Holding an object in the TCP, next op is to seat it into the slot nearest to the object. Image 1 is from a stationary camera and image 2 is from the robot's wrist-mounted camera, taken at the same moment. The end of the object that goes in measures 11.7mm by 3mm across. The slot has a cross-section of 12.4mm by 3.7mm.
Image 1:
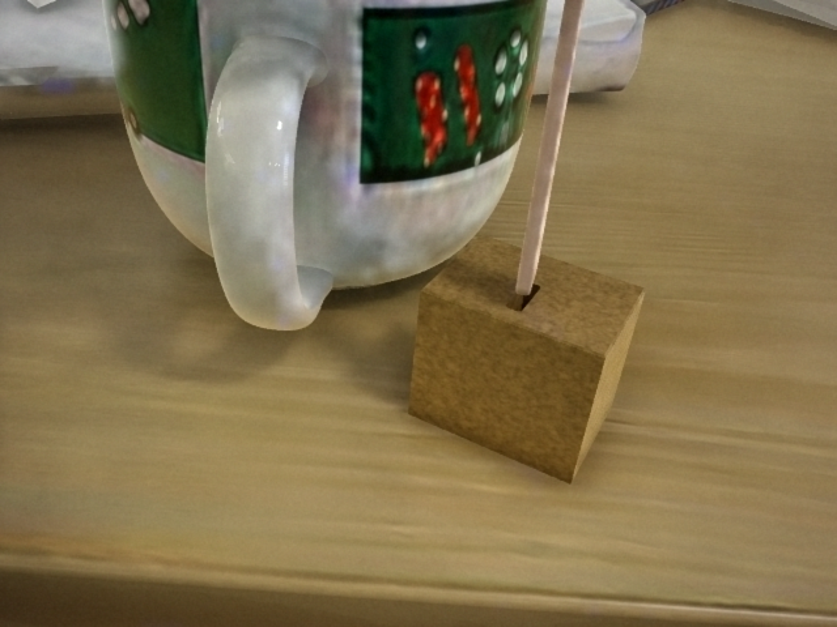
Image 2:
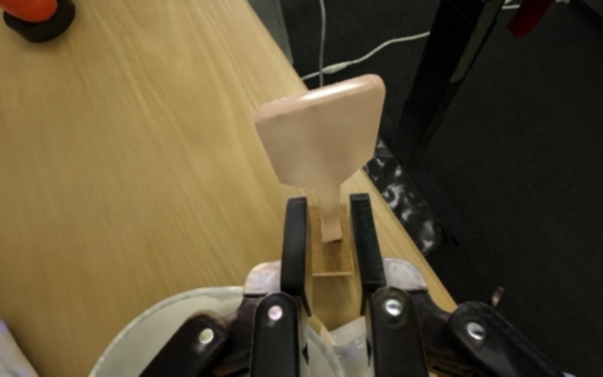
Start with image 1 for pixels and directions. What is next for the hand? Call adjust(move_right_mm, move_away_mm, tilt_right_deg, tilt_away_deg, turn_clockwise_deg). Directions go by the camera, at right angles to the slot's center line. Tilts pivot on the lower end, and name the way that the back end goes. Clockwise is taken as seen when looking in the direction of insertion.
adjust(0.1, 0.0, 1, 1, 13)
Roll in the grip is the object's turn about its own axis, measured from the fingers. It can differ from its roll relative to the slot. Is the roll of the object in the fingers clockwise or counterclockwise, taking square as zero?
counterclockwise
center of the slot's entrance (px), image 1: (523, 296)
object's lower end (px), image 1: (525, 286)
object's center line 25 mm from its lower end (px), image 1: (543, 179)
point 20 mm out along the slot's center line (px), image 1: (539, 214)
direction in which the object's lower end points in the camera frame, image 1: [-0.07, 0.81, 0.58]
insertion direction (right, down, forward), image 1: [-0.08, 0.82, 0.57]
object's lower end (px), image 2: (332, 238)
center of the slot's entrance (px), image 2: (332, 238)
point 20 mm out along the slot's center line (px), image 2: (330, 233)
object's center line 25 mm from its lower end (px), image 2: (331, 231)
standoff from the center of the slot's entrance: 0.27 cm
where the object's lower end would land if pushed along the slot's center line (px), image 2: (332, 239)
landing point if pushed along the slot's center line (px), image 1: (523, 296)
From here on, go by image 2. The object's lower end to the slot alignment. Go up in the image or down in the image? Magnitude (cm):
0.01 cm up
